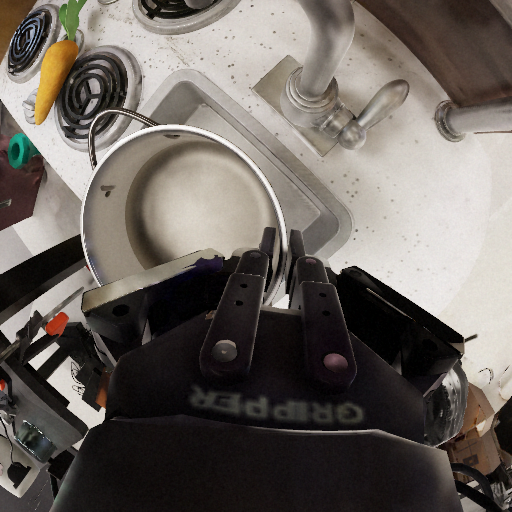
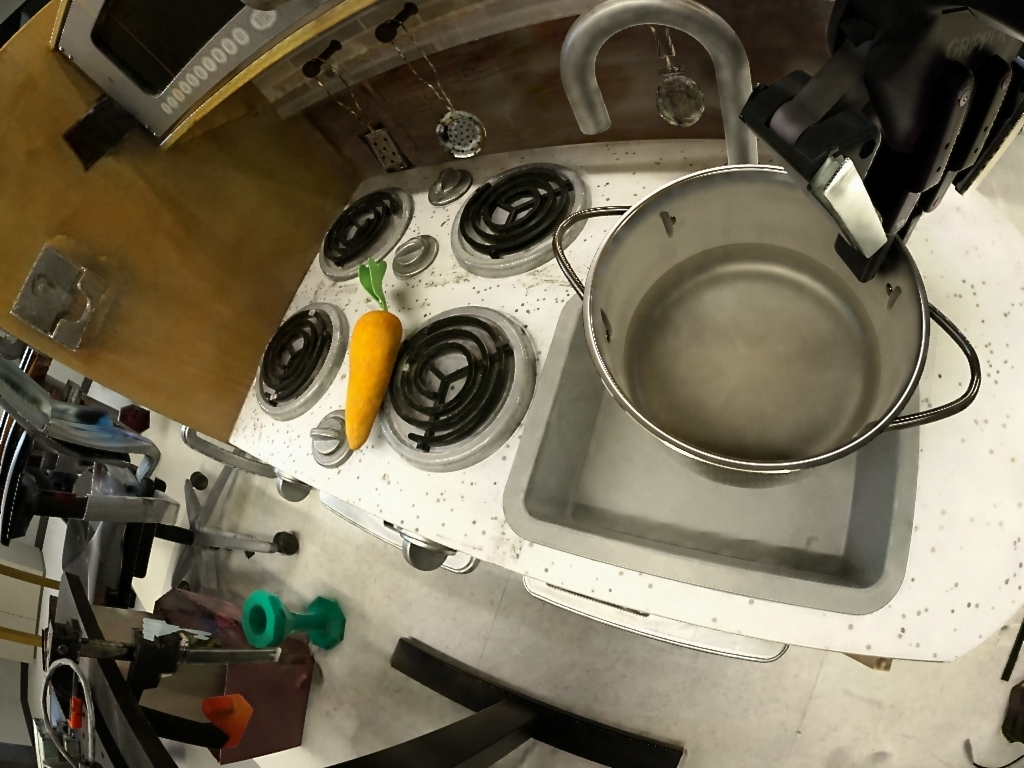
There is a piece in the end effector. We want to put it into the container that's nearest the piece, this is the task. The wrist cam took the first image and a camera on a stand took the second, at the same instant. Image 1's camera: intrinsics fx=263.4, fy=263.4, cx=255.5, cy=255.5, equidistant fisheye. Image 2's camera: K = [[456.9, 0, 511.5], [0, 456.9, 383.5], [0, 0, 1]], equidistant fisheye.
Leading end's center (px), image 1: (201, 220)
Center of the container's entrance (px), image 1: (210, 203)
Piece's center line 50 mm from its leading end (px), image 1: (174, 239)
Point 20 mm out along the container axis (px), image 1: (204, 206)
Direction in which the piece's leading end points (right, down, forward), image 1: [0.12, -0.34, 0.93]
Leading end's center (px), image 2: (751, 363)
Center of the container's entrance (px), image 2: (724, 426)
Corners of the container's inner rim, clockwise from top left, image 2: (583, 299), (898, 334), (881, 592), (517, 513)
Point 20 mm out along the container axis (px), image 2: (725, 415)
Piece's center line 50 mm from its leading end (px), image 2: (756, 302)
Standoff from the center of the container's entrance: 70 mm
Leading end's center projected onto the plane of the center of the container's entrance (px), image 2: (743, 416)
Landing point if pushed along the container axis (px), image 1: (223, 204)

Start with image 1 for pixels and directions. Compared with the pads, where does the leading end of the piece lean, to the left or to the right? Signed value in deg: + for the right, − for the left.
+2

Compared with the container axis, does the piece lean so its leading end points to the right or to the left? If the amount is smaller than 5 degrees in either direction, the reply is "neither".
neither

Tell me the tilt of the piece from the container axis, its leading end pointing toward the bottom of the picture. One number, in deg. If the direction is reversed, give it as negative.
+1

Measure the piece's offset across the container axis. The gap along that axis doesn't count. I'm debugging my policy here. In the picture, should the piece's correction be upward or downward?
Upward

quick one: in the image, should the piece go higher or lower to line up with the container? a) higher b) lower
a
